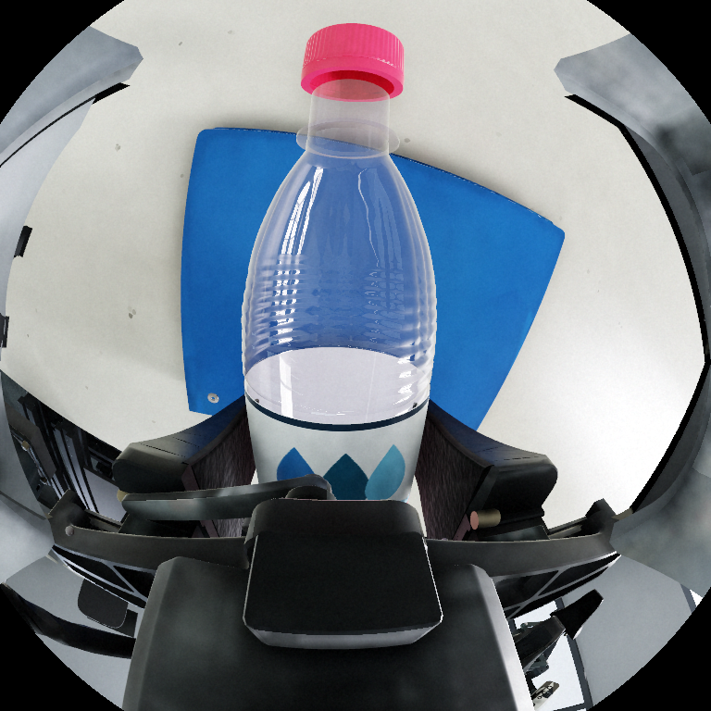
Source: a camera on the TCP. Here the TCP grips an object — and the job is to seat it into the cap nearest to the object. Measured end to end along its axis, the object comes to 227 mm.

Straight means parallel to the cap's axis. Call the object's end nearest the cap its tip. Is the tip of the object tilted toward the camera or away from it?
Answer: away
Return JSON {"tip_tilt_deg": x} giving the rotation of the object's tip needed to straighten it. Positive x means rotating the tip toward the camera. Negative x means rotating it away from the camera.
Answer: {"tip_tilt_deg": 11}
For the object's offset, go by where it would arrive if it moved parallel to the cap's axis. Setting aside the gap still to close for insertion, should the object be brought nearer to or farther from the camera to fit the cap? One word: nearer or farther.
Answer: nearer
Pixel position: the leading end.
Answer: [350, 98]
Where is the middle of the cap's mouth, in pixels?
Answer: [351, 86]
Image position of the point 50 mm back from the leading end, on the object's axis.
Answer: [342, 240]
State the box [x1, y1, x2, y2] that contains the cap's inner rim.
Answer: [309, 70, 394, 99]
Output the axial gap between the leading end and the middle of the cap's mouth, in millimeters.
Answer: 3 mm
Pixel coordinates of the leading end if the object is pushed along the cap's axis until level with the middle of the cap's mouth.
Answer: [351, 91]
